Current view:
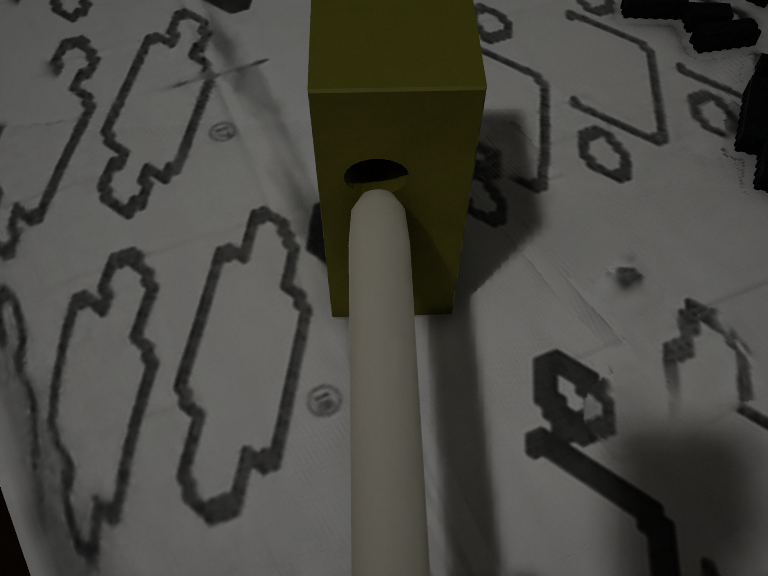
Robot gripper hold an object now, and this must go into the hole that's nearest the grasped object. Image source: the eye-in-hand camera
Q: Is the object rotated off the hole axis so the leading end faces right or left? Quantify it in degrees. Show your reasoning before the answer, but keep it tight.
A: Leading end at [377, 197]
50 mm back along its center line: [385, 416]
If it were straight, that would be at [385, 418]
The difference has a component of 0.7 px right
At about 5.82 px/mm, that's 0.7 / 5.82 = 0.1 mm
Its rear end leans asin(0.1 / 50) = 0° that way
=> 0°
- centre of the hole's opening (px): [376, 177]
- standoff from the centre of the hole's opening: 2.8 mm
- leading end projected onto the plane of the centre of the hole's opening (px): [377, 187]
